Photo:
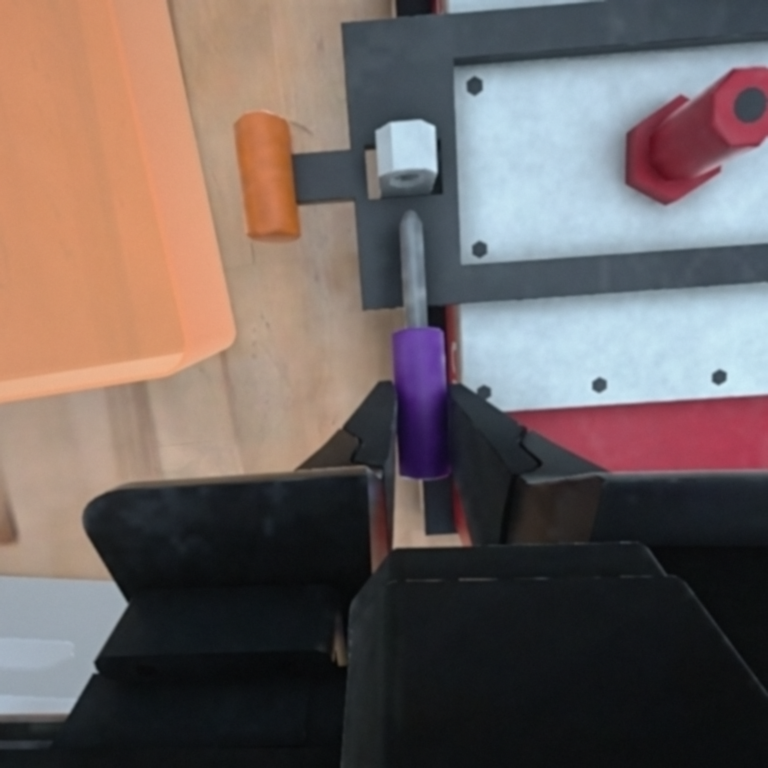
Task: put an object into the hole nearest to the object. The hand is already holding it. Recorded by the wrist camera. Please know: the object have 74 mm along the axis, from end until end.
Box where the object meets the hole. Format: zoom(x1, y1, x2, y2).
zoom(300, 120, 520, 340)
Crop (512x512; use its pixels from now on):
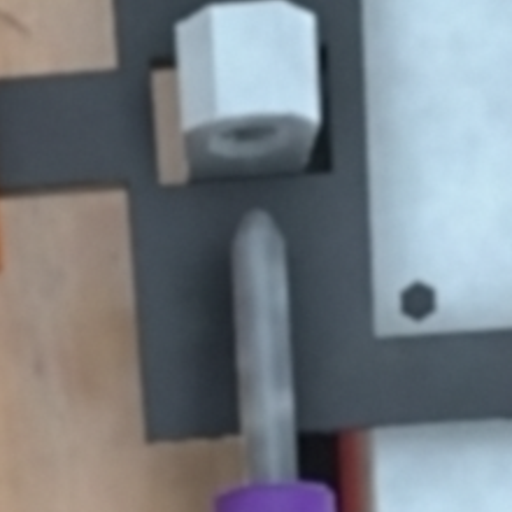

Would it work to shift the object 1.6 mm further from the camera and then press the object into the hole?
Not yet. Swing the object's tail end 11.8° further from the camera, pivoting on its leading end. Then make that move, and guide it straight in.
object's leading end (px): (256, 214)
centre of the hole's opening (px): (249, 141)
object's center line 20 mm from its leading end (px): (264, 376)
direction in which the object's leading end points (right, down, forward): [-0.05, -1.00, 0.05]
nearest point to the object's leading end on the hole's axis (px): (253, 218)
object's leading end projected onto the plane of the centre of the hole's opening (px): (251, 136)
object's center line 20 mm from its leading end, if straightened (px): (265, 382)
